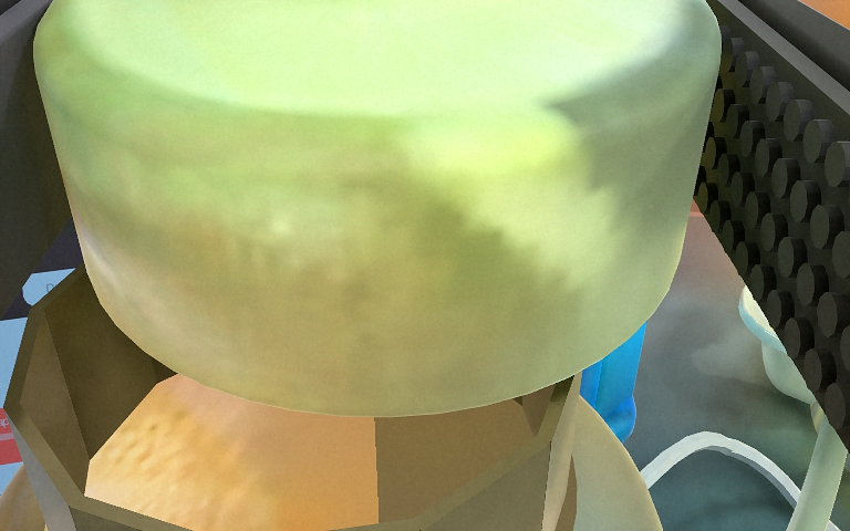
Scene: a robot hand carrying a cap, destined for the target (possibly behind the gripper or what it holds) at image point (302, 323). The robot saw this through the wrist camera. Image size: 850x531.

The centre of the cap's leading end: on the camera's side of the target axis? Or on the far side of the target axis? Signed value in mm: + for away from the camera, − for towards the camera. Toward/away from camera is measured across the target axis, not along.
13

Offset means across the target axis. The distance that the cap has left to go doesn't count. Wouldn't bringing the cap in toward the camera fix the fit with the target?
Yes

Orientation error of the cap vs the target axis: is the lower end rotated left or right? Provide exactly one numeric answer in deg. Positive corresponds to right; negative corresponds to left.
-0.3

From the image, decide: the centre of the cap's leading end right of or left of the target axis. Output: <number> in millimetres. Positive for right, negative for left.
10

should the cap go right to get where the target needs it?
no

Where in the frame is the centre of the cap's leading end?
(386, 216)

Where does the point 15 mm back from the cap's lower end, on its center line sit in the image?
(383, 94)

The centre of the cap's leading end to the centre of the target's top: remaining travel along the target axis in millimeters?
4 mm

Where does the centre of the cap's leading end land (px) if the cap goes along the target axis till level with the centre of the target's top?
(387, 248)
